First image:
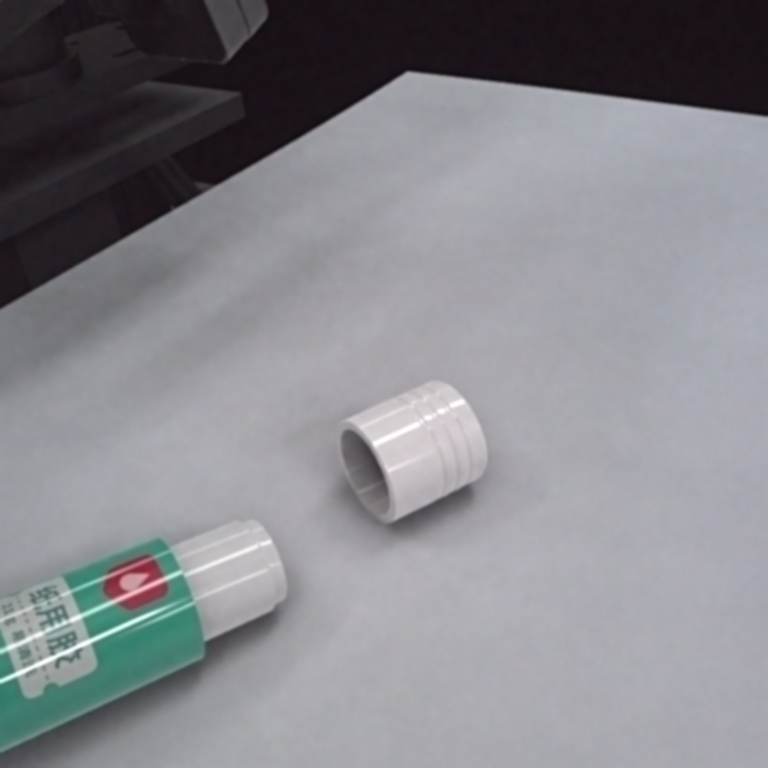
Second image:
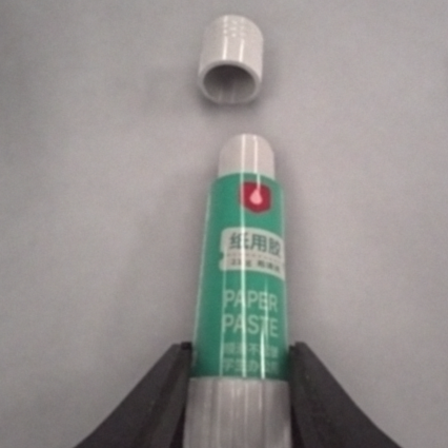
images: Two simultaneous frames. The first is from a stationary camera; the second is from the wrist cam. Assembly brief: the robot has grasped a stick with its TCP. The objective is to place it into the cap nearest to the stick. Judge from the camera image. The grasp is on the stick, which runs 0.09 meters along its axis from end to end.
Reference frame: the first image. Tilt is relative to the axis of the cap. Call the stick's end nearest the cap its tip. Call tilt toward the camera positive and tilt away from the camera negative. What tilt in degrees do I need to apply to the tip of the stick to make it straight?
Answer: +5°
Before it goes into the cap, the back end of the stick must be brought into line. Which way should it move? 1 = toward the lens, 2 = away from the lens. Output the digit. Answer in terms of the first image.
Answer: 2
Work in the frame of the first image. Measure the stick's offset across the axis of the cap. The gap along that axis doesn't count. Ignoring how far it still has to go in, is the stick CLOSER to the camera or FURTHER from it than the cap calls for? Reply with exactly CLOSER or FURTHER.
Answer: CLOSER
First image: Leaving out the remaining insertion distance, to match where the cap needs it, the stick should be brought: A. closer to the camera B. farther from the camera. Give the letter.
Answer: B
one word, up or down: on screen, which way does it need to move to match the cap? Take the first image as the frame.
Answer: up
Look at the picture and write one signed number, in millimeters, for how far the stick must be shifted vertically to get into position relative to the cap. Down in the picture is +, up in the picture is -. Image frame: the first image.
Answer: -7.7 mm
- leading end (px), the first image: (266, 559)
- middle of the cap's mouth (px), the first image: (364, 472)
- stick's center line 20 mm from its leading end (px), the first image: (174, 599)
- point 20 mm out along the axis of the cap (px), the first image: (285, 509)
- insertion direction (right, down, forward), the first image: [0.84, -0.36, 0.40]
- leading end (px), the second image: (247, 150)
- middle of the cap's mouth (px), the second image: (229, 84)
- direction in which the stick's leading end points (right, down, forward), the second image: [0.03, -0.85, 0.53]
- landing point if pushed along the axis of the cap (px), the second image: (250, 89)
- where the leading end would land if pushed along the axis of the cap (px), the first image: (385, 501)
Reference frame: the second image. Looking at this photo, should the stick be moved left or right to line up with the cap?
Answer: It should be moved left.
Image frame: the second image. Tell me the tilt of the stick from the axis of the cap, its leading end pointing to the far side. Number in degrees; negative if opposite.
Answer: 6
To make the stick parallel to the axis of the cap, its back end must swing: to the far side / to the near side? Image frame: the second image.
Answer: far side
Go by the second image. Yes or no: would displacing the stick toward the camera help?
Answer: Yes
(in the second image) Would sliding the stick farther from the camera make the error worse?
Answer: Yes
